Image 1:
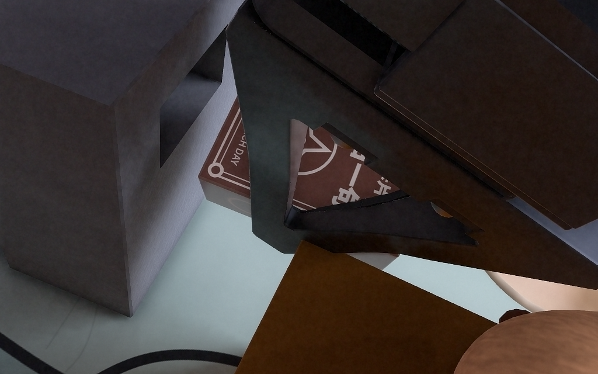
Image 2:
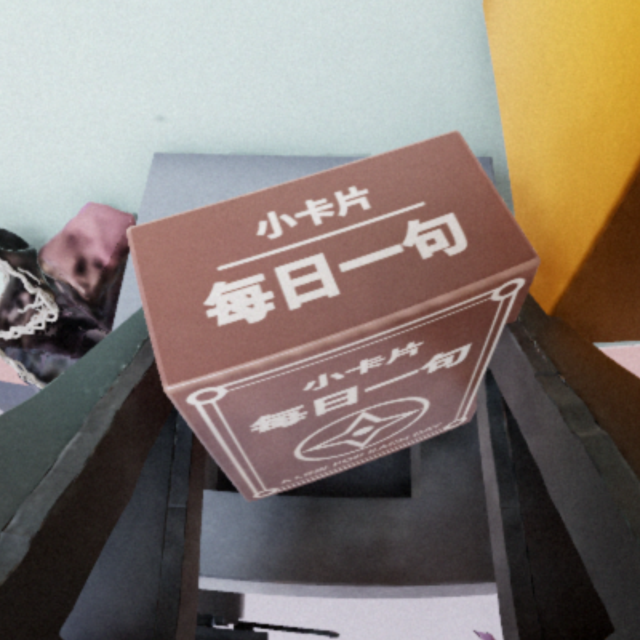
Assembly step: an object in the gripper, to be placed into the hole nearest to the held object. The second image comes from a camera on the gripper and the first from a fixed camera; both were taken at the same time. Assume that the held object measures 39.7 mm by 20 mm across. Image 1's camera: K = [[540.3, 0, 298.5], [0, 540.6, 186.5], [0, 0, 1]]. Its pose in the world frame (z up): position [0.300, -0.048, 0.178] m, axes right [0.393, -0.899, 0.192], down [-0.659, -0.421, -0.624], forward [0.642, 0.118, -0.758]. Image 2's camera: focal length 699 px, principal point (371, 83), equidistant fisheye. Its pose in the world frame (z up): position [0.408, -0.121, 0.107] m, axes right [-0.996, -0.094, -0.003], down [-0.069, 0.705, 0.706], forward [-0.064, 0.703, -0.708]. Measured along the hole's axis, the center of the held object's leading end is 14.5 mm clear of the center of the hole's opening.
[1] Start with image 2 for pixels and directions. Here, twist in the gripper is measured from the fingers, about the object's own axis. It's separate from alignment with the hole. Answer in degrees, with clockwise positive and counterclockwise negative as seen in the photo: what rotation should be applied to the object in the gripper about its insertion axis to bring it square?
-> +20°
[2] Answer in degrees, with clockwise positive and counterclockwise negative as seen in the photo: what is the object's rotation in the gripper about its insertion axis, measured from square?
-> -20°
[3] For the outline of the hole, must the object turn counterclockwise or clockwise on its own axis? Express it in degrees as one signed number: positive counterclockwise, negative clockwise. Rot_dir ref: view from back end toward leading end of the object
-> -22
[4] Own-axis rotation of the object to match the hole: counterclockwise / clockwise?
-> clockwise
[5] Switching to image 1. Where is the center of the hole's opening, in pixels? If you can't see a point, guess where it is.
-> (195, 93)
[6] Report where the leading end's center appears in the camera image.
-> (230, 127)
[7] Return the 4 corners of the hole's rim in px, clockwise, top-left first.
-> (228, 23), (221, 83), (159, 169), (159, 108)
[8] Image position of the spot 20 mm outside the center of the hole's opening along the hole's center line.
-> (258, 118)
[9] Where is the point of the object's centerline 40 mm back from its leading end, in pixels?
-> (362, 179)
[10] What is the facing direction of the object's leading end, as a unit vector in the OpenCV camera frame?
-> [-0.93, -0.37, 0.07]
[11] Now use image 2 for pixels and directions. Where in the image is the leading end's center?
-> (340, 413)
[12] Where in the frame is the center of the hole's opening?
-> (303, 437)
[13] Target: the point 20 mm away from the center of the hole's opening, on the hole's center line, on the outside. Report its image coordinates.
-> (294, 403)
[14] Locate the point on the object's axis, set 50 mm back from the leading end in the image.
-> (329, 270)
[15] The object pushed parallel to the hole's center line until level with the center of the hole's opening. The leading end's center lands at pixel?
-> (343, 436)
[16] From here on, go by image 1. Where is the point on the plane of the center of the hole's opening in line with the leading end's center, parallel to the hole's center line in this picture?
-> (183, 109)
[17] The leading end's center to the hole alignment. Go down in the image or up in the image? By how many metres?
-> up, 0.0054 m
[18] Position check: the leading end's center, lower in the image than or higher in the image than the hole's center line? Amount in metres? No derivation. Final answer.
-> lower, 0.0054 m
